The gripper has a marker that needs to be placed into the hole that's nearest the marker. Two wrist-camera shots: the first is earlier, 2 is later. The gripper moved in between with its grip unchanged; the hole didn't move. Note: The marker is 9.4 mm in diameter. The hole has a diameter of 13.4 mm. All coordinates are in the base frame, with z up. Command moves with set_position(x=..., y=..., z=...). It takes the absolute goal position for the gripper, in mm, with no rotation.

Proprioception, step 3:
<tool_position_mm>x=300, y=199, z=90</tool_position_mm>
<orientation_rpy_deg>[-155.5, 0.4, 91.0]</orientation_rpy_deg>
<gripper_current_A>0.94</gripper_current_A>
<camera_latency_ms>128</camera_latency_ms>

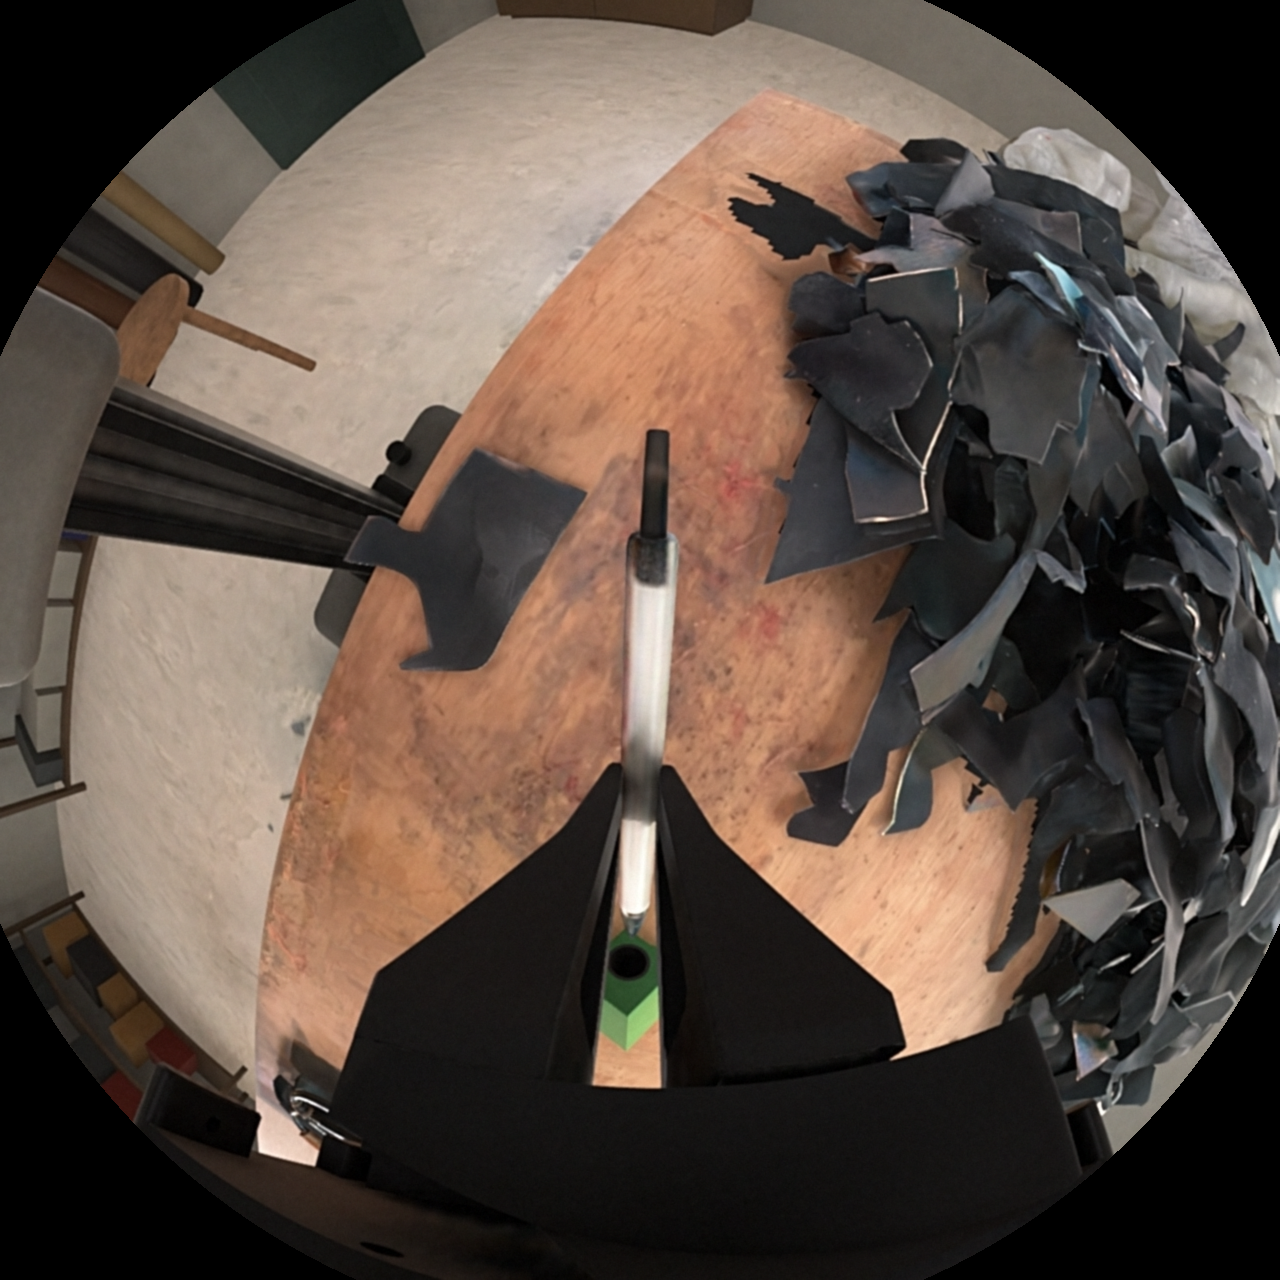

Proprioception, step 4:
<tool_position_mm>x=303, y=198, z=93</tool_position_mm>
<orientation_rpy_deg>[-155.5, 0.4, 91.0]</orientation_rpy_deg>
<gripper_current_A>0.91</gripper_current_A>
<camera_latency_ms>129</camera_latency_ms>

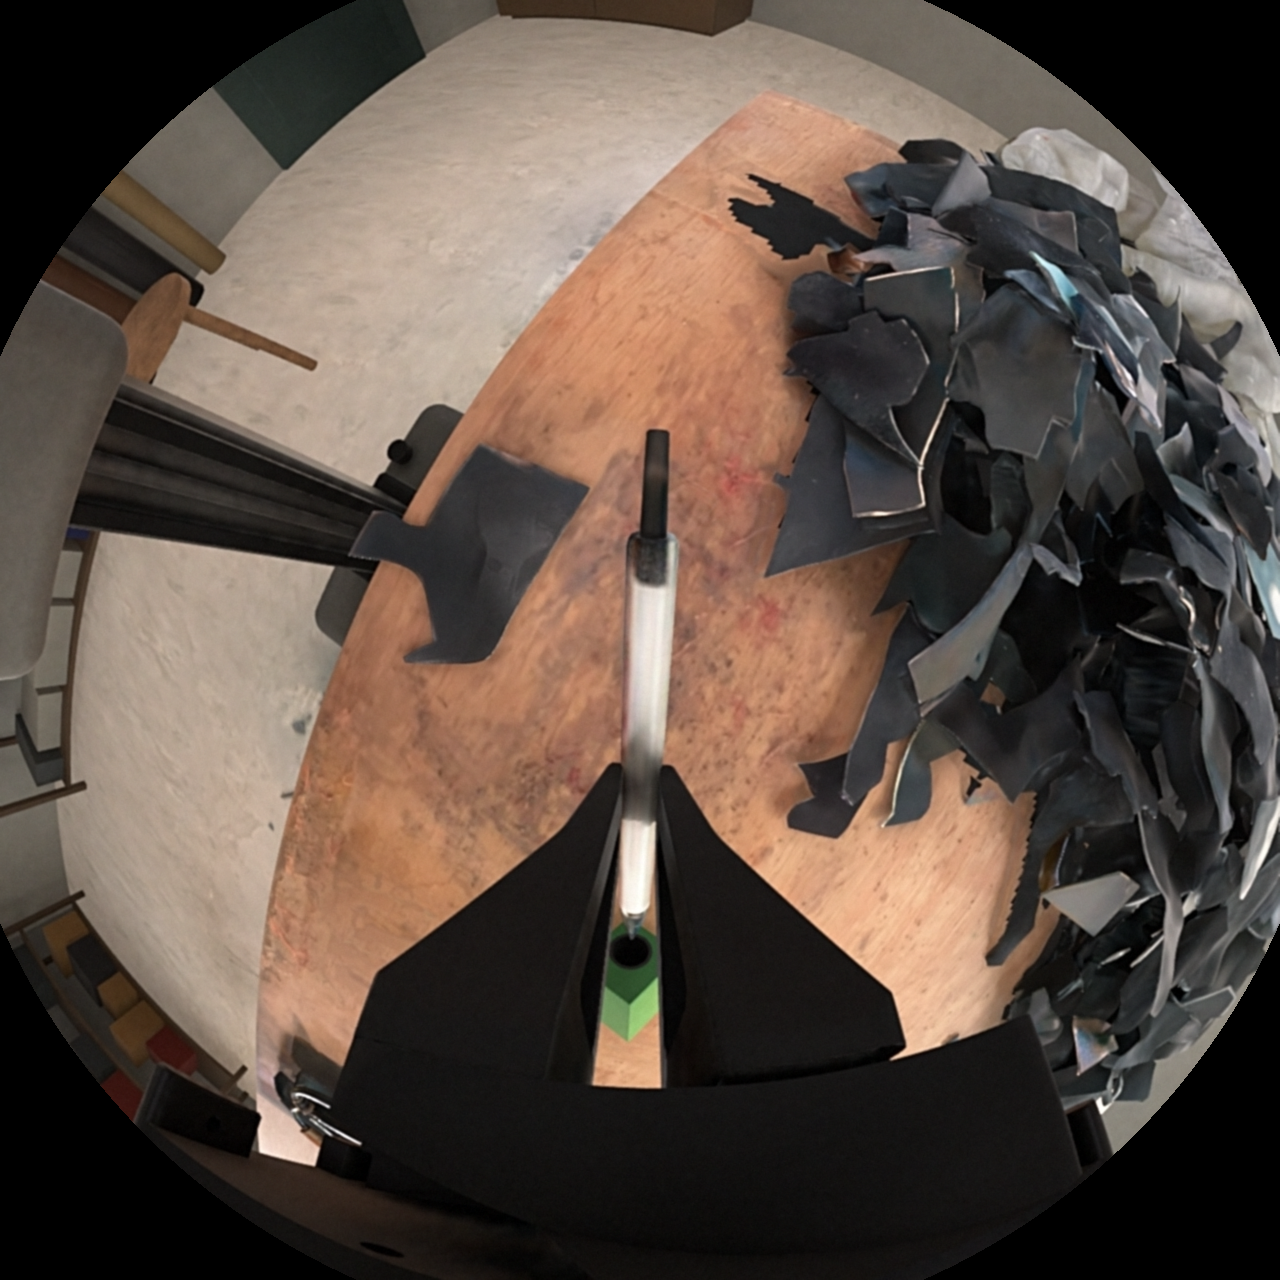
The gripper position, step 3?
x=300, y=199, z=90

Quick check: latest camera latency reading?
129 ms

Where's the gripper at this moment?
x=303, y=198, z=93
